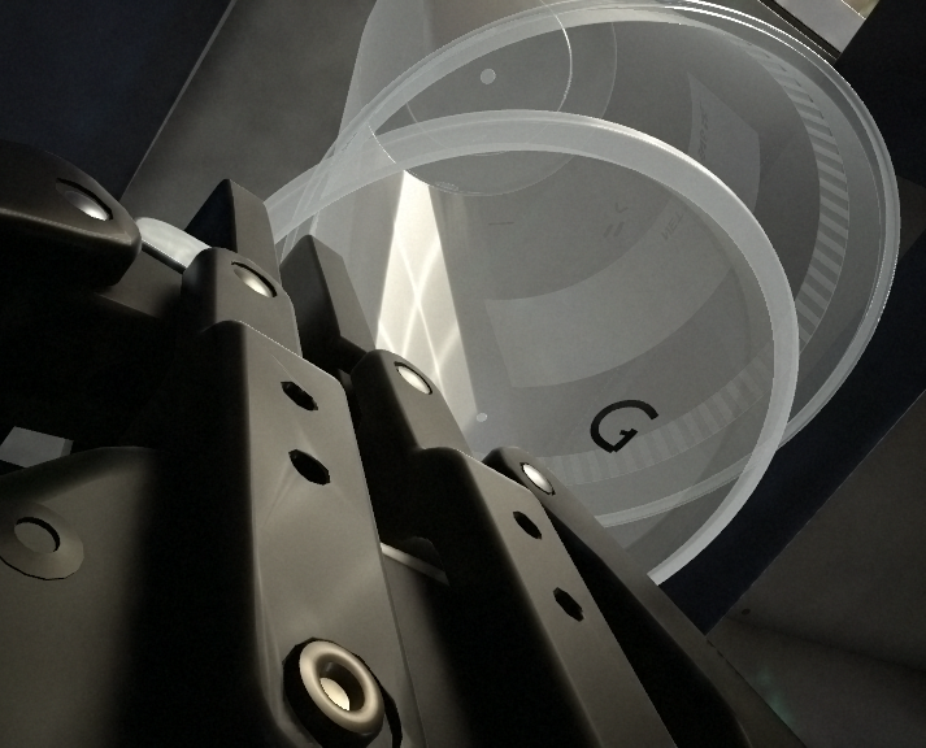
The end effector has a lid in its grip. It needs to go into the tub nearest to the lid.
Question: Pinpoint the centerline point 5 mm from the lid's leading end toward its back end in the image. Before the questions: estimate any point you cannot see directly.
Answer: (486,431)
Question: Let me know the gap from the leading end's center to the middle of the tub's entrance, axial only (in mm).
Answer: 11 mm
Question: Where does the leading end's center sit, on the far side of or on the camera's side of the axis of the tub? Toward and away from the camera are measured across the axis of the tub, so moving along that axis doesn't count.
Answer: Far side
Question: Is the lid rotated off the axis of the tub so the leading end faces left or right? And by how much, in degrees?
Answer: Left, 5°
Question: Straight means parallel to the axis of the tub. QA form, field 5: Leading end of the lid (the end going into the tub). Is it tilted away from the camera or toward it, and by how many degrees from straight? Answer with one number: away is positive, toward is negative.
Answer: 3°
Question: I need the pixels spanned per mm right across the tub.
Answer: 5.3
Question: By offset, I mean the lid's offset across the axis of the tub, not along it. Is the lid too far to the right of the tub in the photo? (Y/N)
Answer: N
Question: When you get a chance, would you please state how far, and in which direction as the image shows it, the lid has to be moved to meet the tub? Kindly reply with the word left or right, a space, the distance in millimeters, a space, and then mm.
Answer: right 24 mm
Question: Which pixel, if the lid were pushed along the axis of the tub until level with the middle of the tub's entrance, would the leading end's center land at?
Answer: (473,378)
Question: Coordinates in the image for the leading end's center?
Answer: (481,415)
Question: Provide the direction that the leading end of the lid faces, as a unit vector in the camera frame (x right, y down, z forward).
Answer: [-0.15, -0.54, 0.83]
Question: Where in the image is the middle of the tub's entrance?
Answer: (588,321)
